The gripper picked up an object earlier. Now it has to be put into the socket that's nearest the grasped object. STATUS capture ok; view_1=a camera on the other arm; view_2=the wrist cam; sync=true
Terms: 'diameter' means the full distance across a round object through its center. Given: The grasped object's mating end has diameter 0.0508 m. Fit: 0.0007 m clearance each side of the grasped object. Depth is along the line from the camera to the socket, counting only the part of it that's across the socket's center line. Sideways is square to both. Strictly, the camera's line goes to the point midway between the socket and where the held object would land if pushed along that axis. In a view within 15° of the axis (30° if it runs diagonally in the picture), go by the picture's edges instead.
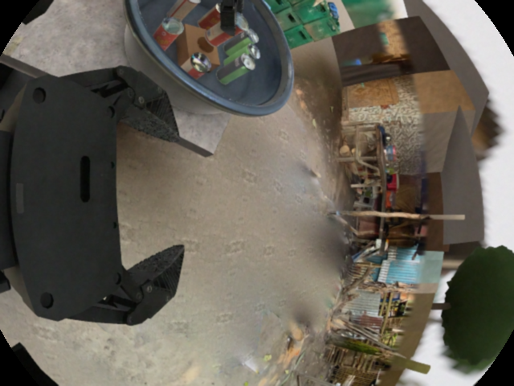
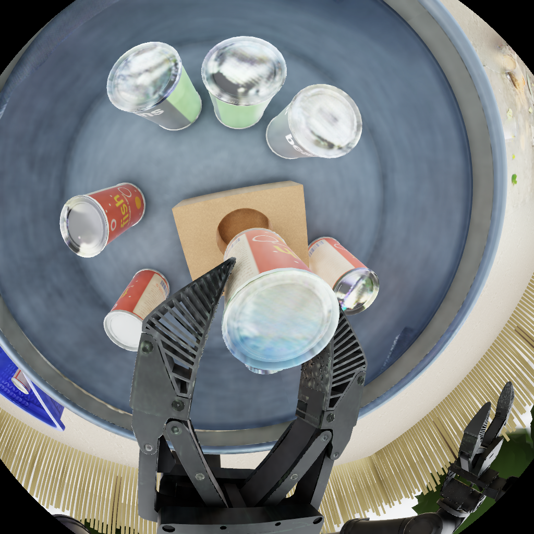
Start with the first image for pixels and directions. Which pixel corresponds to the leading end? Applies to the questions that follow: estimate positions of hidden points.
(212, 38)
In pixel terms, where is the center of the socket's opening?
(205, 44)
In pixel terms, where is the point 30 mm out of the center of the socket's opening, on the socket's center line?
(213, 38)
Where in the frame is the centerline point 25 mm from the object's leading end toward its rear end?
(219, 33)
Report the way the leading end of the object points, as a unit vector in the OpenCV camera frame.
[-0.82, 0.03, 0.57]
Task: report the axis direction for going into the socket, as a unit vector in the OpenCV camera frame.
[-0.76, 0.04, 0.65]
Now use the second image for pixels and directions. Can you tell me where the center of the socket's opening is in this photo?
(245, 236)
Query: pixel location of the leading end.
(257, 260)
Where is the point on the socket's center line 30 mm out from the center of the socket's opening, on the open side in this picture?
(247, 249)
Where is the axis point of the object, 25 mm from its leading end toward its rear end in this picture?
(261, 272)
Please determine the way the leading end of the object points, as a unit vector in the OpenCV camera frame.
[-0.17, -0.34, 0.92]
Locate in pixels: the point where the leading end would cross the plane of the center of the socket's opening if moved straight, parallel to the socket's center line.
(253, 244)
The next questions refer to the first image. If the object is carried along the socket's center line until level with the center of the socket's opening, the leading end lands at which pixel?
(203, 45)
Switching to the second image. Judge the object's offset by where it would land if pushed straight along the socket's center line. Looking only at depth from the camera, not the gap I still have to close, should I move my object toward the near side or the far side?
Toward the near side.
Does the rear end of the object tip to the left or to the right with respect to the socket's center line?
right
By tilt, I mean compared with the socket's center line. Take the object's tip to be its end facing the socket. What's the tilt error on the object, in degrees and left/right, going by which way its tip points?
2° left
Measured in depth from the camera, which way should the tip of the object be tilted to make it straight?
Toward the camera
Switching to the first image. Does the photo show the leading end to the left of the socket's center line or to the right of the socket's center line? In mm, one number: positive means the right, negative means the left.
-2.0
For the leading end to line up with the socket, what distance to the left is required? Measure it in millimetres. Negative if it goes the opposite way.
-2.0
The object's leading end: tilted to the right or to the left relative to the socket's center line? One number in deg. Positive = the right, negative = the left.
-5
